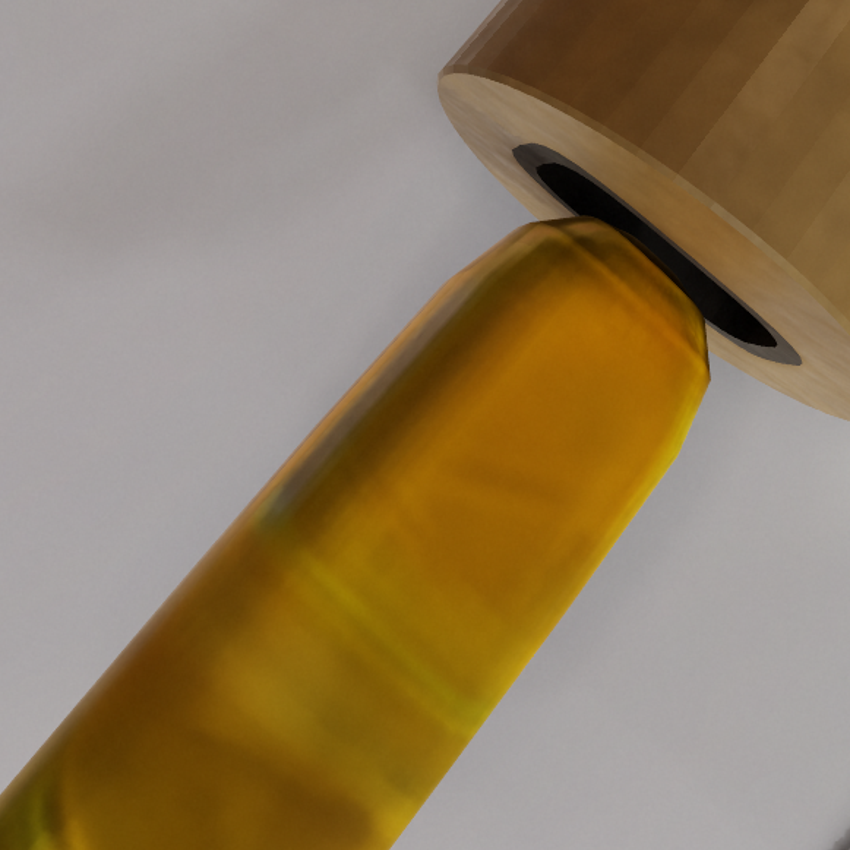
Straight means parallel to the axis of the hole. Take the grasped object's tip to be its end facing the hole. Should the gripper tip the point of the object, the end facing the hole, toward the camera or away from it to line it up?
Toward the camera
